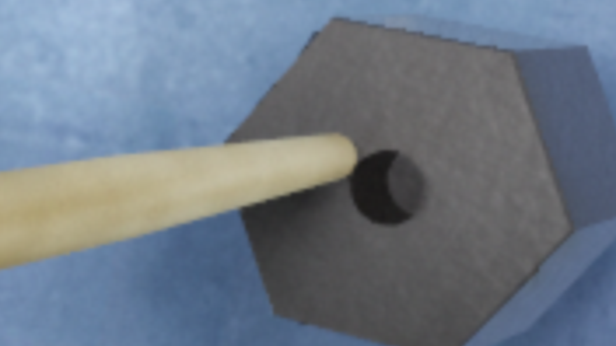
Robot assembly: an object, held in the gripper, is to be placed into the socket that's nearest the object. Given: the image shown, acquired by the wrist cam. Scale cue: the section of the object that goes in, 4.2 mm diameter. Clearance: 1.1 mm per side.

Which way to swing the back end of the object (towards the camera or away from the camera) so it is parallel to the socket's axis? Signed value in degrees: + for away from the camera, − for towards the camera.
+1.9
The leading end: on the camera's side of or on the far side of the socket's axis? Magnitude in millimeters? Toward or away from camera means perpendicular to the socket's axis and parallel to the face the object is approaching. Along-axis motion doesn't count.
Far side, 3.4 mm
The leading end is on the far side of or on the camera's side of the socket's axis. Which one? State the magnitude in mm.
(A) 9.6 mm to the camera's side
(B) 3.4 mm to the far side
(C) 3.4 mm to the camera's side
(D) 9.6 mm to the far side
B
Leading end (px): (338, 155)
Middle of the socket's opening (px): (387, 188)
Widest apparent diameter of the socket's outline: 76 px
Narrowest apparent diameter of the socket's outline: 73 px
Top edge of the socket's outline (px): (380, 150)
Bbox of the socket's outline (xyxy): [350, 150, 425, 225]
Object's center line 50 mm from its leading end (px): (122, 196)
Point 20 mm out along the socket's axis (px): (307, 204)
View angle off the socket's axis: 18.0 degrees
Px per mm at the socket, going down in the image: 11.6
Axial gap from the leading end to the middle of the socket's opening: 0.7 mm
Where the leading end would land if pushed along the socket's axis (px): (341, 155)
